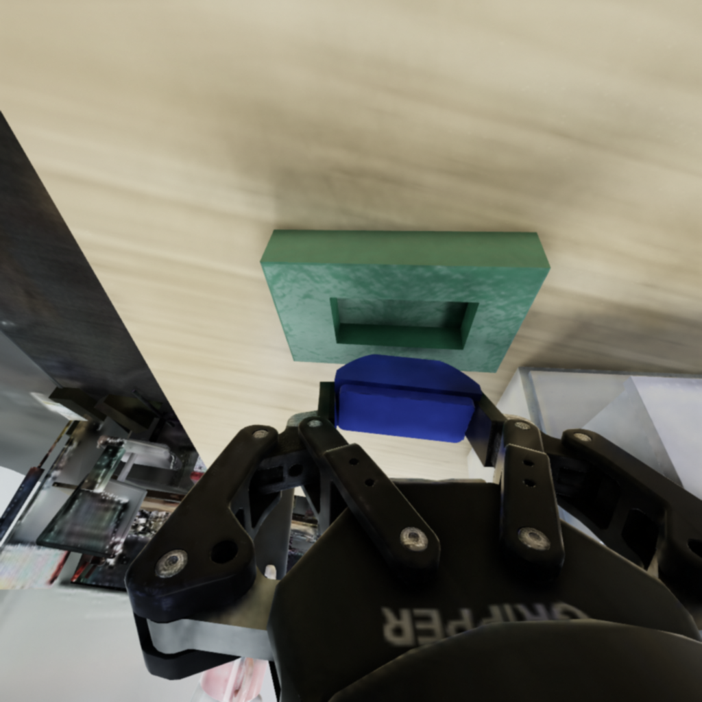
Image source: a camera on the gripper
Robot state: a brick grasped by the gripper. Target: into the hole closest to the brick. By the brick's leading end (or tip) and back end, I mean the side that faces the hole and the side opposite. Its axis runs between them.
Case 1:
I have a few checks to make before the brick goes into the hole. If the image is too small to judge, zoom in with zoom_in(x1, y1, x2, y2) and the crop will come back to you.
zoom_in(300, 210, 580, 490)
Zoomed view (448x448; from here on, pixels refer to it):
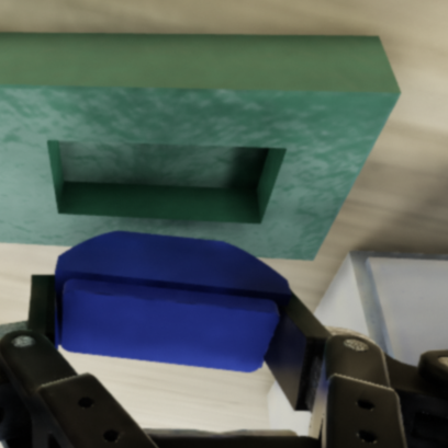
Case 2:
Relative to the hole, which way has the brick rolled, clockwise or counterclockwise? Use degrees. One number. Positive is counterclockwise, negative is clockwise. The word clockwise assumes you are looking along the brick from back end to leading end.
-5
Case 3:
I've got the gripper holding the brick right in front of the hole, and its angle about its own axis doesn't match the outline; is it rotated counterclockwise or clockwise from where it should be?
It's rotated 5° clockwise from where it should be.
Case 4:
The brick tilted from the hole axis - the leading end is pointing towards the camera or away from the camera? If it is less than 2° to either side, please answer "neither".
Away
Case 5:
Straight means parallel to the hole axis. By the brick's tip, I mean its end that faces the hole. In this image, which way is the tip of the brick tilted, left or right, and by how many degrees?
Left, 2 degrees
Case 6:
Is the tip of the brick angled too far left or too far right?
Too far left
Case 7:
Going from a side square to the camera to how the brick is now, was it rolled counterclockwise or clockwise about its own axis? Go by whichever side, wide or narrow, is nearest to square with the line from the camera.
Clockwise
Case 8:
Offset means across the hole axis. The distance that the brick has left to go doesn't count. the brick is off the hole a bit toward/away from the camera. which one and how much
away, 26.2 mm
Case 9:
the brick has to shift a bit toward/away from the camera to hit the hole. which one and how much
toward, 26.2 mm
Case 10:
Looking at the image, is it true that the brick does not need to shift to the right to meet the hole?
Yes
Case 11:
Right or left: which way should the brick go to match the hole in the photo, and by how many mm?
Left, 1.4 mm
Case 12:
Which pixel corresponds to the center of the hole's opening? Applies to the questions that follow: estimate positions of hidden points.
[160, 184]
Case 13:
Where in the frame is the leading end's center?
[162, 274]
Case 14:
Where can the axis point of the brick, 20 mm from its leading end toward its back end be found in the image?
[163, 322]
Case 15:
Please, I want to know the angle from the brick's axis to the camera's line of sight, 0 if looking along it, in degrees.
43°
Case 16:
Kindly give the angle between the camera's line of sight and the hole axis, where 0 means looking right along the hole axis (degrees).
48°
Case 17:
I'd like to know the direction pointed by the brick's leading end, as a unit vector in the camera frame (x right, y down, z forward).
[0.10, -0.62, 0.78]
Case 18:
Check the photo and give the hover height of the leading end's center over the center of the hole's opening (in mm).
14.9 mm
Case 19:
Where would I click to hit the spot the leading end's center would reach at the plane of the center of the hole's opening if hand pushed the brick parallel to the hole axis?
[163, 237]
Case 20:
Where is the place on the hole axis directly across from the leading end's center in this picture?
[159, 224]
